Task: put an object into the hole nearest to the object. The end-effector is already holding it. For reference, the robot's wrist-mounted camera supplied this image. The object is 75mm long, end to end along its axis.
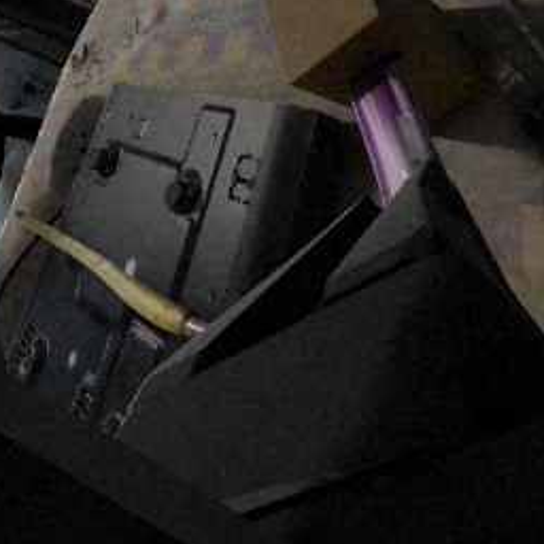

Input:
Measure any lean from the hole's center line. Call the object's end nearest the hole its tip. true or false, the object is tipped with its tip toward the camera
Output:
false

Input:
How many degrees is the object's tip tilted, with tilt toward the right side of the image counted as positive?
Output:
2°

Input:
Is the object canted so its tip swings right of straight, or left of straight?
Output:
Right

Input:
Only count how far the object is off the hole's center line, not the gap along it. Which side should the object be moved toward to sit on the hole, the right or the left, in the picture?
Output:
right

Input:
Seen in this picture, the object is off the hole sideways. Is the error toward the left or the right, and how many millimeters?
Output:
Toward the left, 2.4 mm
